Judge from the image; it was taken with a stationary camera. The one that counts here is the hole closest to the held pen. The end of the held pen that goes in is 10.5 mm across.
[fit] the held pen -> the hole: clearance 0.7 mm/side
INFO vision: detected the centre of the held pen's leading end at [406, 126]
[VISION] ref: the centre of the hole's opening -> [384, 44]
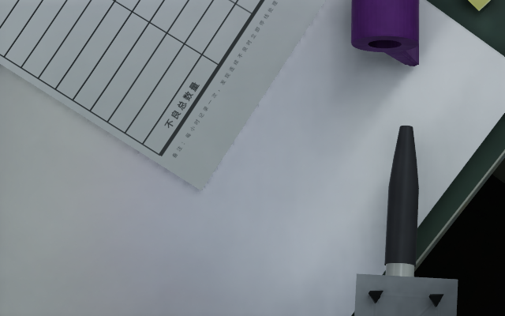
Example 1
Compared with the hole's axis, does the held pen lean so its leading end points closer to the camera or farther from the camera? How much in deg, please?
3° farther
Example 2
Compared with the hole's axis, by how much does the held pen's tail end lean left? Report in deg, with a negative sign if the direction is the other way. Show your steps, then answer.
Leading end at [406, 126]
30 mm back along its center line: [402, 210]
If it were straight, that would be at [405, 211]
The difference has a component of 3.2 px left
At about 2.91 px/mm, that's 3.2 / 2.91 = 1.1 mm
Its tail end leans asin(1.1 / 30) = 2° that way, so its leading end points right
Answer: 2
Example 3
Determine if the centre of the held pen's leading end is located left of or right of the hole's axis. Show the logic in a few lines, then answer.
Leading end at [406, 126], hole at [384, 44]
Gap along the axis ≈ 30.2 mm
Pushed straight in, it lands at [406, 41]
Its miss has a component of 22.2 px right
Scale that way ≈ 2.84 px/mm
Offset = 22.2 / 2.84 = 7.8 mm
Answer: Right
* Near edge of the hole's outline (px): [384, 40]
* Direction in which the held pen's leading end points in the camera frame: [0.07, -0.97, 0.22]
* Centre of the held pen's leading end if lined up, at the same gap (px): [383, 127]
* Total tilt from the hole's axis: 4°
